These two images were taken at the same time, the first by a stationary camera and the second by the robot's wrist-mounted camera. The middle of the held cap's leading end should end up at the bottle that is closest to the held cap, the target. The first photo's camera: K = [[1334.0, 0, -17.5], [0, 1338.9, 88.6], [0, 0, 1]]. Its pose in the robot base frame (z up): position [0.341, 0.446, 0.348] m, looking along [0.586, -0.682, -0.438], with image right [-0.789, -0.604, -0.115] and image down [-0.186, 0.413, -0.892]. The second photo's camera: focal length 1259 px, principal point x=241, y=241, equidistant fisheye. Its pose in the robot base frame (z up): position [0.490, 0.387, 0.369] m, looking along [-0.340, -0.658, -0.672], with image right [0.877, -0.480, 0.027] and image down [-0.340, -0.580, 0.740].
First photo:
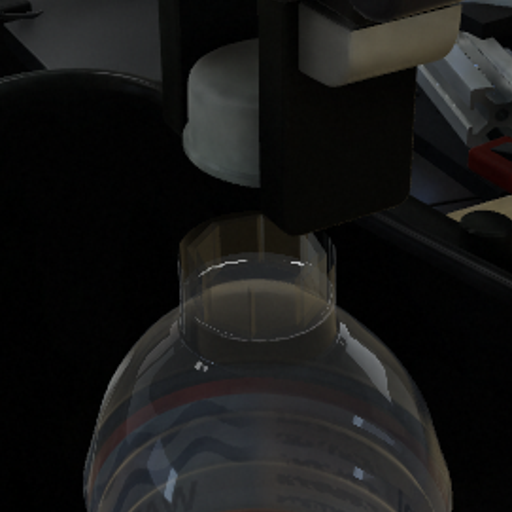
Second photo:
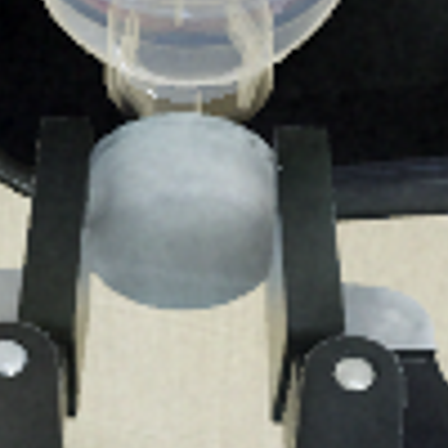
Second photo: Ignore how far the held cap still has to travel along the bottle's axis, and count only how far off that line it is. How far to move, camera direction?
3.9 mm toward the camera.
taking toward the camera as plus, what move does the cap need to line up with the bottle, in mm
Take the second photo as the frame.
+3.9 mm
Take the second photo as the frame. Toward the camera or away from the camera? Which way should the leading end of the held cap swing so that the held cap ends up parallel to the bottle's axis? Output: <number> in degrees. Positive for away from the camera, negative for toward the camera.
1
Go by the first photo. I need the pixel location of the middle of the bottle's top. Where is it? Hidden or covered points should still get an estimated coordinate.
x=255, y=250
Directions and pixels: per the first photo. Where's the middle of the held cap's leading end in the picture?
x=277, y=142
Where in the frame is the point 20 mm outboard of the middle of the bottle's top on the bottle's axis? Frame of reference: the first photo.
x=252, y=142
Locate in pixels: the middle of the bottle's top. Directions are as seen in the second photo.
x=189, y=78
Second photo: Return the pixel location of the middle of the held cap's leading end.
x=182, y=187
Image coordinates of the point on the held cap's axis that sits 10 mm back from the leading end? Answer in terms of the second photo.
x=182, y=240
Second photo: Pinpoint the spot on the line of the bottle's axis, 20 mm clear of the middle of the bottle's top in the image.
x=189, y=171
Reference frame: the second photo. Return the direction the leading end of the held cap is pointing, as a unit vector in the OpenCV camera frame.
[-0.02, -0.75, 0.66]
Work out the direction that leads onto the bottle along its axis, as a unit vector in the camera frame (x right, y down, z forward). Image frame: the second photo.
[-0.03, -0.74, 0.67]
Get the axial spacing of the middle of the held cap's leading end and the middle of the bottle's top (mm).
19.3 mm
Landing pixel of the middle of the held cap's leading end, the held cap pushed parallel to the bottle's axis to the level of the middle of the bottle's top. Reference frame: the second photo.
x=183, y=97
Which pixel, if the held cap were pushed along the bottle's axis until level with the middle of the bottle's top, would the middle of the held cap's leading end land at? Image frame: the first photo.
x=279, y=246
